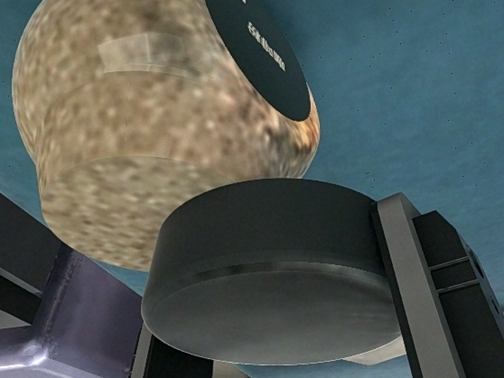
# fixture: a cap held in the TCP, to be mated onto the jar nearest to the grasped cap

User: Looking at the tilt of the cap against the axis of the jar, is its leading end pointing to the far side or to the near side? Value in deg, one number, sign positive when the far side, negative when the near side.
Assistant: +1
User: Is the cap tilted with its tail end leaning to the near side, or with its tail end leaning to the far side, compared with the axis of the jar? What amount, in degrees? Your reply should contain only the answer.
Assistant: Near side, 1°
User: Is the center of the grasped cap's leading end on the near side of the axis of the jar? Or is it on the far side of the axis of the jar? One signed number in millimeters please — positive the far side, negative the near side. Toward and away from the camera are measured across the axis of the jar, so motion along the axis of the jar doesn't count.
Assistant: +8.1
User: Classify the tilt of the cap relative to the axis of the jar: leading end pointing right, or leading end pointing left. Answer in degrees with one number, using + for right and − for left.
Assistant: +2
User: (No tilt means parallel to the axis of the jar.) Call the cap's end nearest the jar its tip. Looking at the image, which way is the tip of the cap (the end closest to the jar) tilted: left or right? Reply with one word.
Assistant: right
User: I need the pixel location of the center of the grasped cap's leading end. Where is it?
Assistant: (278, 252)
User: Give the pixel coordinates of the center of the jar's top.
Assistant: (158, 226)
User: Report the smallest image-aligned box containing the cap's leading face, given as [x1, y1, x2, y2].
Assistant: [158, 177, 400, 300]
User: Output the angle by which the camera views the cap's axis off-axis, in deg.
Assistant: 62°
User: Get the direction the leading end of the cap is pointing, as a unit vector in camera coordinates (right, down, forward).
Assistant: [-0.01, -0.68, 0.73]
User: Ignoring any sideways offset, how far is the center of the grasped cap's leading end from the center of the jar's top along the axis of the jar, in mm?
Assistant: 2.2 mm
